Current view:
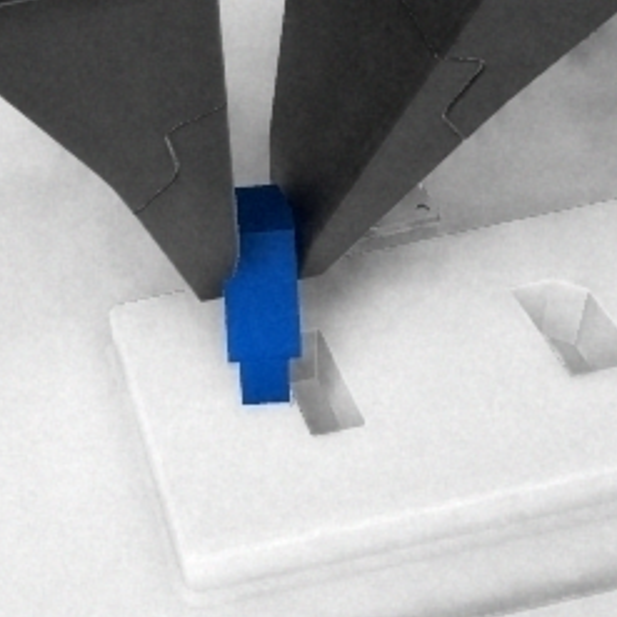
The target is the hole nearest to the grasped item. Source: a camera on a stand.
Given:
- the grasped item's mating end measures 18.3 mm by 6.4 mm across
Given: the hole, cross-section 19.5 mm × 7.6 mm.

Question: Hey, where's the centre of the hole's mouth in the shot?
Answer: (315, 379)
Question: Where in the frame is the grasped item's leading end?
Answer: (261, 357)
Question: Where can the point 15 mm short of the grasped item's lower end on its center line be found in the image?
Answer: (258, 276)
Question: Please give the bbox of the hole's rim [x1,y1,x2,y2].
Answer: [268, 327, 366, 435]
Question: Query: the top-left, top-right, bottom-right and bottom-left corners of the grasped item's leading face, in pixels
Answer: (235, 315), (279, 312), (289, 402), (241, 405)
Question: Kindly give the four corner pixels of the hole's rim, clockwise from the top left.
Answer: (268, 338), (319, 327), (366, 423), (311, 435)
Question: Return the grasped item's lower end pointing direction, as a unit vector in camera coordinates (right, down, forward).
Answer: [0.14, 0.70, 0.70]
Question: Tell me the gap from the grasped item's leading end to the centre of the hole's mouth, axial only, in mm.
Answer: 0.5 mm
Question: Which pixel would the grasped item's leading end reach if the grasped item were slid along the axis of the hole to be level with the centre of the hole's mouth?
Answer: (261, 359)
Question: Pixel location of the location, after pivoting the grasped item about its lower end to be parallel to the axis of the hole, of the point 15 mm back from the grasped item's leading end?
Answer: (260, 276)
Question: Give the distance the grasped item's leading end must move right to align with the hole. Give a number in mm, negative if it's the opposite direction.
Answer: 7.5
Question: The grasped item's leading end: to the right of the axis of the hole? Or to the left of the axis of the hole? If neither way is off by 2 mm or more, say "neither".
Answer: Left
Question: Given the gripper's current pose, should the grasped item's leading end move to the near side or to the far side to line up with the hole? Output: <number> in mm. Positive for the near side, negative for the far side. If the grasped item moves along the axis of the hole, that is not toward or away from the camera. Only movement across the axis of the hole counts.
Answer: 3.8
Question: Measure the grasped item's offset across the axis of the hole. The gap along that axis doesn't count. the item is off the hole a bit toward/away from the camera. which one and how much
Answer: away, 3.8 mm
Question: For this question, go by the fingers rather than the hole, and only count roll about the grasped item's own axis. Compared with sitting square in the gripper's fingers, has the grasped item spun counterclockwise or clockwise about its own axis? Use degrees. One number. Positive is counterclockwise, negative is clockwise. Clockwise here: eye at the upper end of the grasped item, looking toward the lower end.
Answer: -12
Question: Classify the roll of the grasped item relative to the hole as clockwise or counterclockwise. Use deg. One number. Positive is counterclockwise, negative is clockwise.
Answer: -13
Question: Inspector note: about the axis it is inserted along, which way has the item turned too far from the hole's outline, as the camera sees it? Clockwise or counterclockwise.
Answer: clockwise
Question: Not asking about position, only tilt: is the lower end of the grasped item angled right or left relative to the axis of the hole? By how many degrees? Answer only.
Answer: Right, 1 degree
